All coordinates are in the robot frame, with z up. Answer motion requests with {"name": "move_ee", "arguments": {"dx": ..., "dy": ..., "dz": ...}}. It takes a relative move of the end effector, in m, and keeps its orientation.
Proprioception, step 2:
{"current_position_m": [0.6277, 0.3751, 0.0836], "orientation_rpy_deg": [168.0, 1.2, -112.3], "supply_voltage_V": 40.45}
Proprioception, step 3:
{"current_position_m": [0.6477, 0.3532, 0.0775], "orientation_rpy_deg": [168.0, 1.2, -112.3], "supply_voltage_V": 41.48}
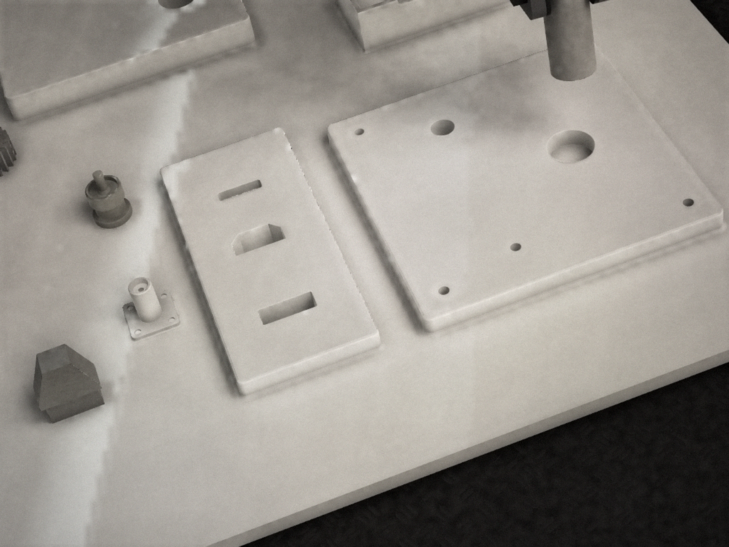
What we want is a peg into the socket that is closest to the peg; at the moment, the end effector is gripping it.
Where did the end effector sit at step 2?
[0.6277, 0.3751, 0.0836]
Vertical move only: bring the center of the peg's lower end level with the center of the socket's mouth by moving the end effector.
{"name": "move_ee", "arguments": {"dx": 0.0000, "dy": 0.0000, "dz": -0.0306}}
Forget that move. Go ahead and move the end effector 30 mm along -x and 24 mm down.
{"name": "move_ee", "arguments": {"dx": -0.0300, "dy": 0.0000, "dz": -0.0240}}
